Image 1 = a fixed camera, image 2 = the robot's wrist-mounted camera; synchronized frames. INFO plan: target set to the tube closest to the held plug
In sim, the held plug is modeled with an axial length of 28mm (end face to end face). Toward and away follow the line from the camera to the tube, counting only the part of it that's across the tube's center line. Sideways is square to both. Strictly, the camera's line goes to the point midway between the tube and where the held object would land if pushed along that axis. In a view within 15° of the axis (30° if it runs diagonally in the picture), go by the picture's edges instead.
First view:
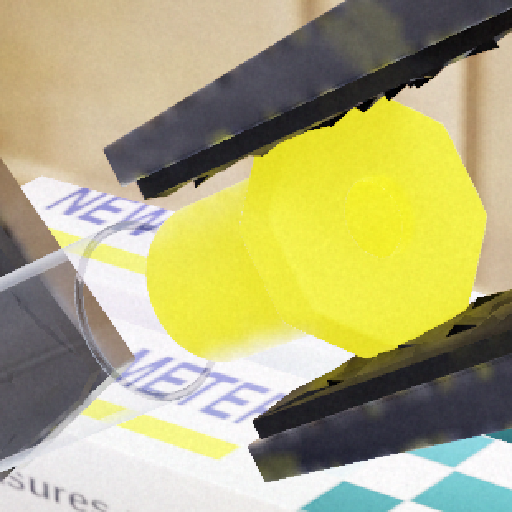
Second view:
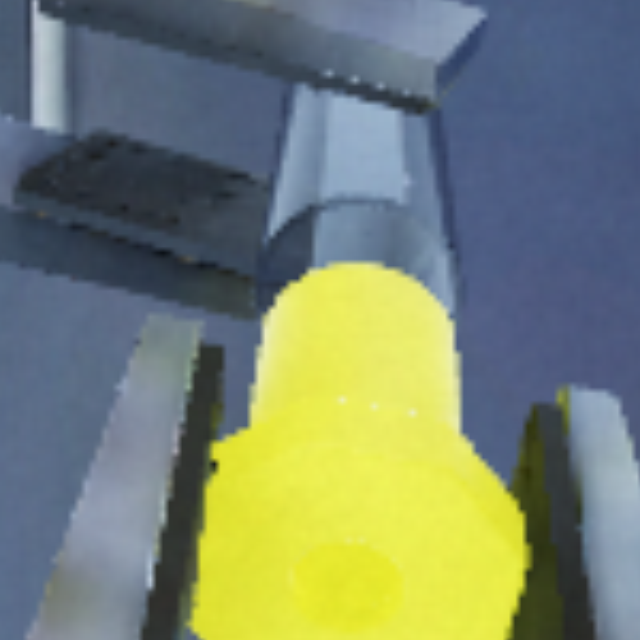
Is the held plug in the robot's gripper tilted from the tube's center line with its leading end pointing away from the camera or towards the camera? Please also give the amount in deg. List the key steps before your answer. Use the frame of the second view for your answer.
If it were straight, the held plug would be seen about 26° from end-on
It's seen about 35° from end-on
Its rear end leans 35 - 26 = 9° away from the camera, so its leading end points towards the camera
=> 9° towards
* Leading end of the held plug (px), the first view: (212, 283)
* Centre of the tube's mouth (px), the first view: (151, 309)
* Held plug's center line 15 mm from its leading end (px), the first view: (298, 249)
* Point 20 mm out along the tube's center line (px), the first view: (283, 251)
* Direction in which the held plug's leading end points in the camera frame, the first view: [-0.44, 0.14, 0.89]
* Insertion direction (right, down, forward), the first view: [-0.55, 0.21, 0.81]
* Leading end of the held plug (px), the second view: (358, 342)
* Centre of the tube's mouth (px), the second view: (358, 295)
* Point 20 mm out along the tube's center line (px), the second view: (356, 404)
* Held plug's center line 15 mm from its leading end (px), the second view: (352, 459)
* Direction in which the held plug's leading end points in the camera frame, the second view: [0.08, -0.40, 0.91]
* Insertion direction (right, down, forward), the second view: [0.07, -0.25, 0.96]
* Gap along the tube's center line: 9.3 mm
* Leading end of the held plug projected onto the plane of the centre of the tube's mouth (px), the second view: (359, 295)
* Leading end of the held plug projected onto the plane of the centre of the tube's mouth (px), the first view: (151, 310)
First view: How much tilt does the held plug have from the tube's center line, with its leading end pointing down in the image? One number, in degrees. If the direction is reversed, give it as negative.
-1
